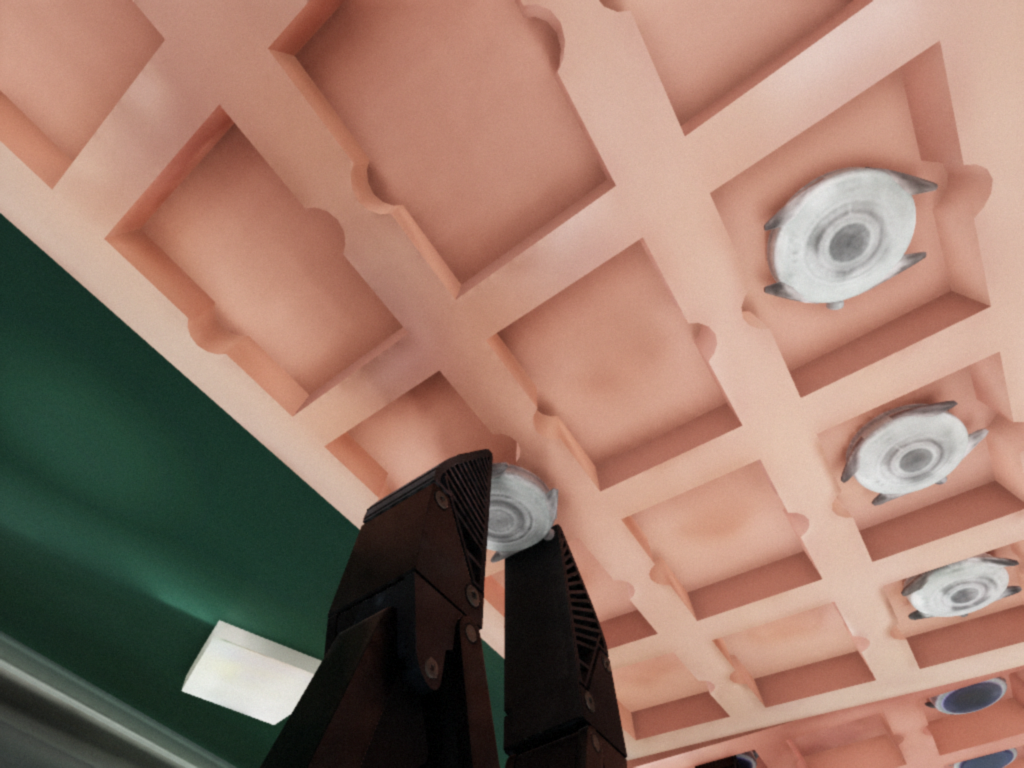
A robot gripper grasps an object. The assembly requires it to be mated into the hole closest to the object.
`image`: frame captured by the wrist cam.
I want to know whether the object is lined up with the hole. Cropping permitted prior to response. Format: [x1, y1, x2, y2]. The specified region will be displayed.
[210, 120, 800, 710]
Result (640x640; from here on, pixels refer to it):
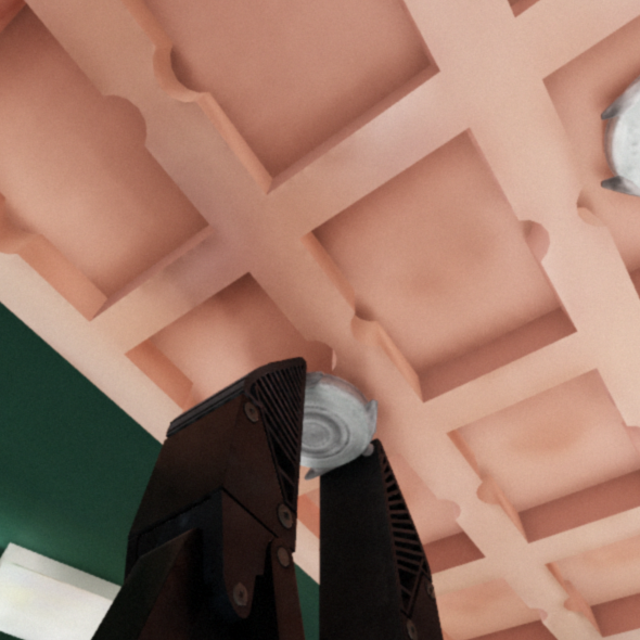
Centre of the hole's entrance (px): [253, 388]
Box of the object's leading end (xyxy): [260, 368, 373, 452]
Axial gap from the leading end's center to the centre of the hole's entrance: 10 mm
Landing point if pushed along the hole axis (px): [317, 395]
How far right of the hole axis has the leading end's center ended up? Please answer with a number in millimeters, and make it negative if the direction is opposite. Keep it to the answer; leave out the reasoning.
+24
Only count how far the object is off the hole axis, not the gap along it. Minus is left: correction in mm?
-24 mm
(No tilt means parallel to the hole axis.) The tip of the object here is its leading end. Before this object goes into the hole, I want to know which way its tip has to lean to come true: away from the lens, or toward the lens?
Away from the lens
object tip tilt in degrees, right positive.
4
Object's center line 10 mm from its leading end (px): [312, 433]
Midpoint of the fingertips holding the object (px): [313, 414]
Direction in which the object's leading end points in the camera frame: [0.10, -0.51, 0.86]
